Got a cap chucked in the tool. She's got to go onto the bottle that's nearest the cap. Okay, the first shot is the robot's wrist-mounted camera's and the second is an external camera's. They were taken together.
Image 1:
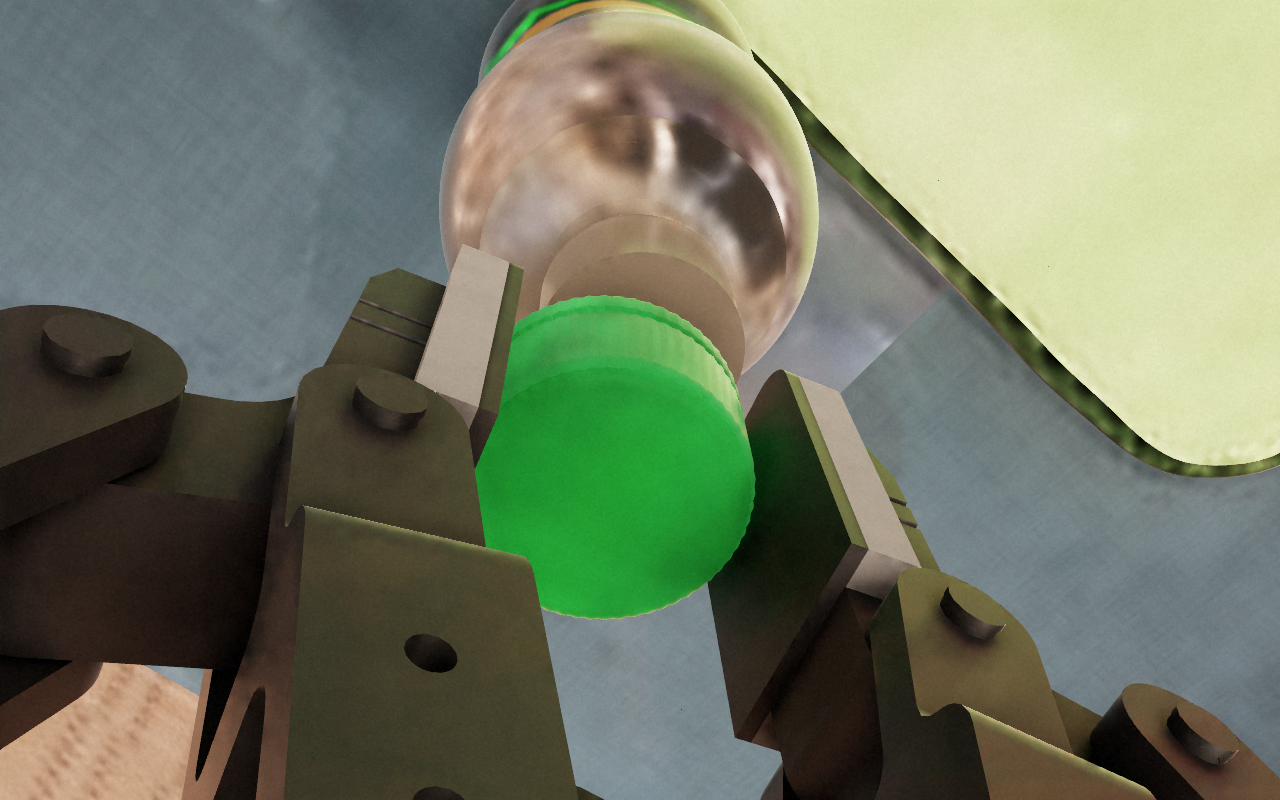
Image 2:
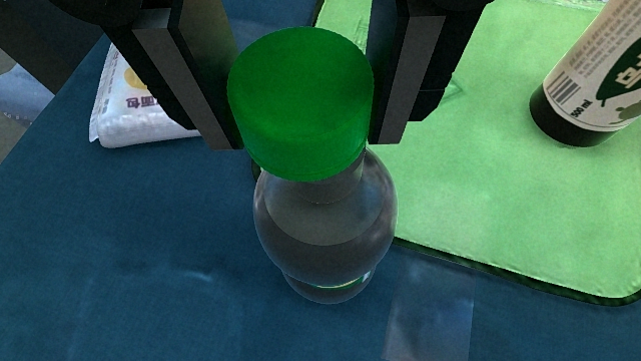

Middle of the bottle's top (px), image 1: (640, 351)
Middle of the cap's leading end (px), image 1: (603, 422)
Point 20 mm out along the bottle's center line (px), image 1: (647, 427)
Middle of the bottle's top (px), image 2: (321, 143)
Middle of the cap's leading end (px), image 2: (305, 126)
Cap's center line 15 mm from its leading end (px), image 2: (300, 84)
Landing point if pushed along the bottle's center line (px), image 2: (309, 155)
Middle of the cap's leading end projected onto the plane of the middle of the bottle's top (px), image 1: (602, 367)
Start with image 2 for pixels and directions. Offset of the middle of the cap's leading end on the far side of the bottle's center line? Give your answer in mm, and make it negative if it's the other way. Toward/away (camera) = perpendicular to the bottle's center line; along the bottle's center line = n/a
-3
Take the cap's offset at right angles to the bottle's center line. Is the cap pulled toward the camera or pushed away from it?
pulled
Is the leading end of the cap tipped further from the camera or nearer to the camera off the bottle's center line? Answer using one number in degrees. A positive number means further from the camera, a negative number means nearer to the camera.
-0.9
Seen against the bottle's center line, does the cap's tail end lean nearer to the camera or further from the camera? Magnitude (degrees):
Further, 0.9 degrees
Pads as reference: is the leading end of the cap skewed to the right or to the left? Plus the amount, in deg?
Left, 0.1 degrees
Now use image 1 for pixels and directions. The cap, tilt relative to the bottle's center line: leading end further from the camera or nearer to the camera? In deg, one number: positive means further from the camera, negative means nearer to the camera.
0.7
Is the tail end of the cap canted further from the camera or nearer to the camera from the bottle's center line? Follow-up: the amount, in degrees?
Nearer, 0.7 degrees
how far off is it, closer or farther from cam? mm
farther, 2 mm
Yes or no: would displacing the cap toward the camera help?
Yes
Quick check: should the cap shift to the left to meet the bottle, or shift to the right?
It should shift to the right.
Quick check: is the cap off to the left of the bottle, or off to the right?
It's off to the left.
